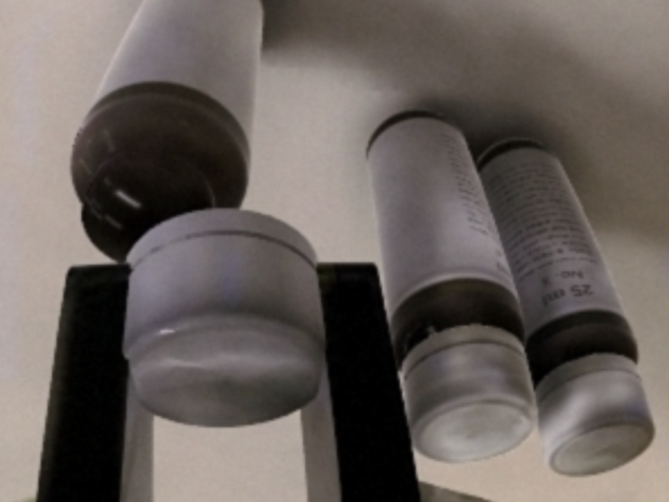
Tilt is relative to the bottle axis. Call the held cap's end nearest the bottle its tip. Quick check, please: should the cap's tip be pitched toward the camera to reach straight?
No
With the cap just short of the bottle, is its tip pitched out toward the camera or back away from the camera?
Out toward the camera
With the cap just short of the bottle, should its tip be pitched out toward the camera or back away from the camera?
Back away from the camera
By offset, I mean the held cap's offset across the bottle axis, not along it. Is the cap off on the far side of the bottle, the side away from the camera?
No
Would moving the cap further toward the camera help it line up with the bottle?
No
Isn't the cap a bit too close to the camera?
Yes
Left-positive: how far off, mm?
-9.8 mm
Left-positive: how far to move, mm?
9.8 mm
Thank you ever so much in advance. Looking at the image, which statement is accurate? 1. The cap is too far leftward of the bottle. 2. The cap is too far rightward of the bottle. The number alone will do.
2
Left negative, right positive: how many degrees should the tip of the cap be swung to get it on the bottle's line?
7°
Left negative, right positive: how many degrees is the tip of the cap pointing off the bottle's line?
-7°
